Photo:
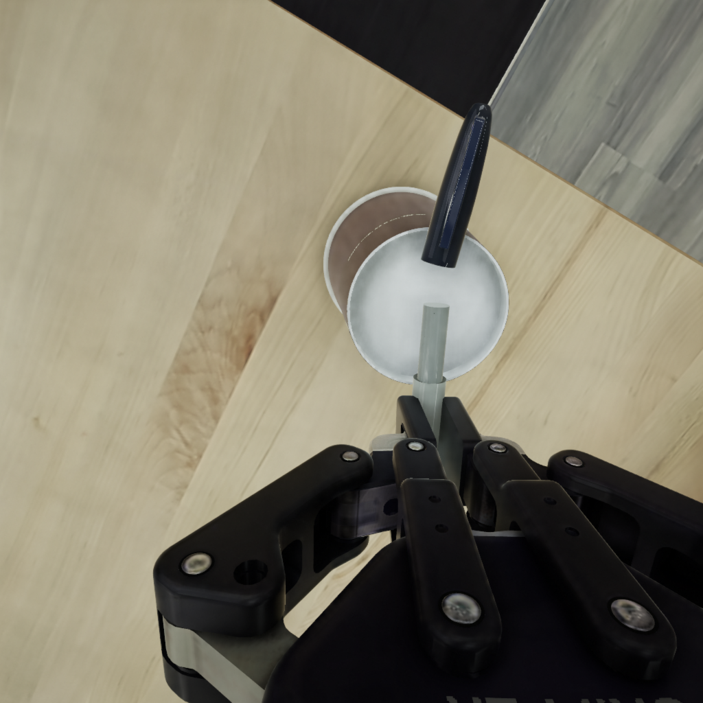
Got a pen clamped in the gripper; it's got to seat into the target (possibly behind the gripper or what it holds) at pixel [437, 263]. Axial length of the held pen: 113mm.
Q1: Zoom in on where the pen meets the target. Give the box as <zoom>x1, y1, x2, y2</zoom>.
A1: <zoom>370, 210, 530, 370</zoom>
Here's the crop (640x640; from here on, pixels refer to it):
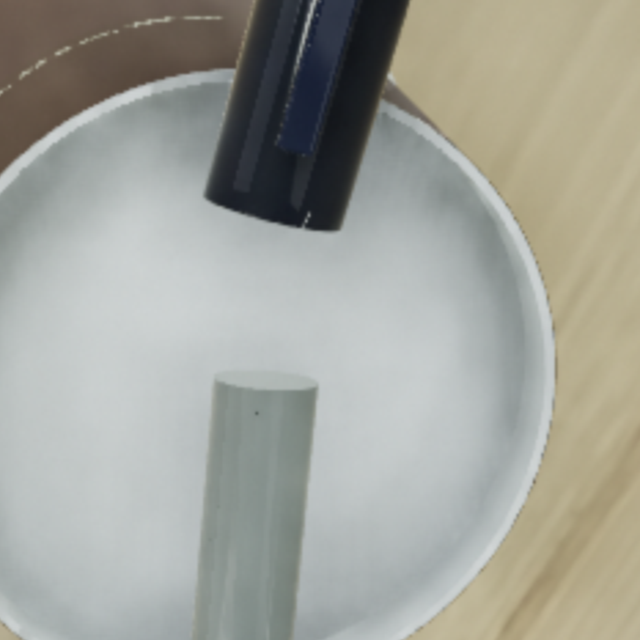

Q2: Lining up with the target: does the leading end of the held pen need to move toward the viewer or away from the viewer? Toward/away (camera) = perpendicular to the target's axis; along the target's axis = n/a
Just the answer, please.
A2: Away

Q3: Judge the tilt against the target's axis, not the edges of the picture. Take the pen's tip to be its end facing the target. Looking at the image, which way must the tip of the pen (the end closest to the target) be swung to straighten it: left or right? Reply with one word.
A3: right

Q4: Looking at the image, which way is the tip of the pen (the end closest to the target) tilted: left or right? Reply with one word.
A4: left
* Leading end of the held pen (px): (265, 379)
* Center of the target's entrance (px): (270, 215)
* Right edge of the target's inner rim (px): (329, 229)
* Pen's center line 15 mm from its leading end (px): (250, 547)

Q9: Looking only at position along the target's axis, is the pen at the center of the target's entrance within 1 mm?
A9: No
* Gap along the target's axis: 13 mm
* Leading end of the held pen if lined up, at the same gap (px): (230, 355)
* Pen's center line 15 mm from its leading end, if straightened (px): (218, 541)
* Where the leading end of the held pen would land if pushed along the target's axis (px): (308, 233)
